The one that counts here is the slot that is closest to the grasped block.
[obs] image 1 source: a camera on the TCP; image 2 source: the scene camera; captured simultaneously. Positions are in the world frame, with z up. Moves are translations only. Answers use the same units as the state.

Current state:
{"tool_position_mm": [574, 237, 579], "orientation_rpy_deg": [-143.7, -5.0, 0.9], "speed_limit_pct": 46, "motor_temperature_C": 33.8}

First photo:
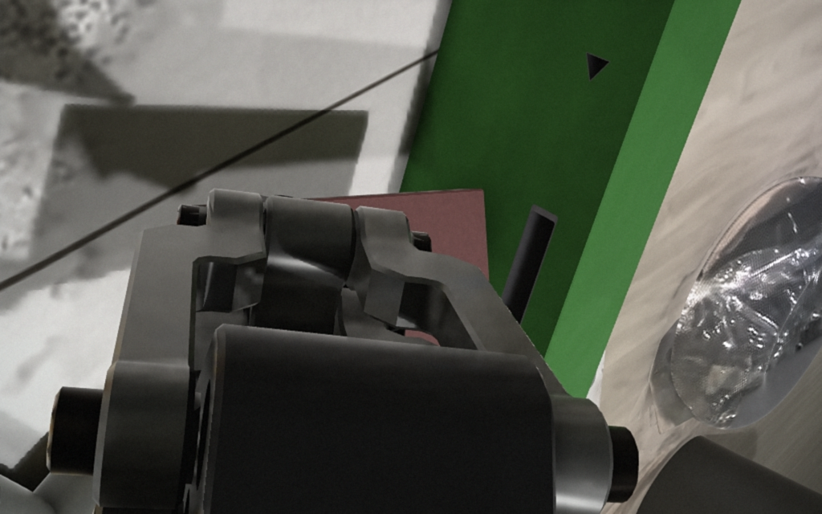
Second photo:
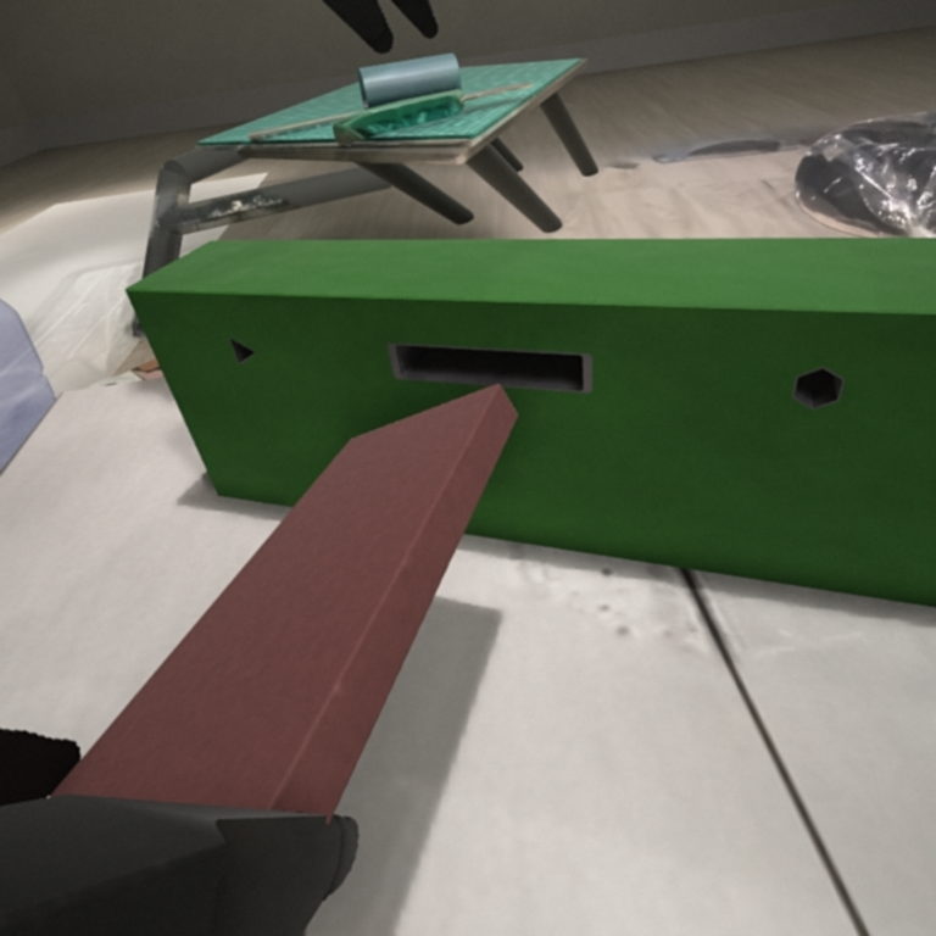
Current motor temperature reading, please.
33.8 C
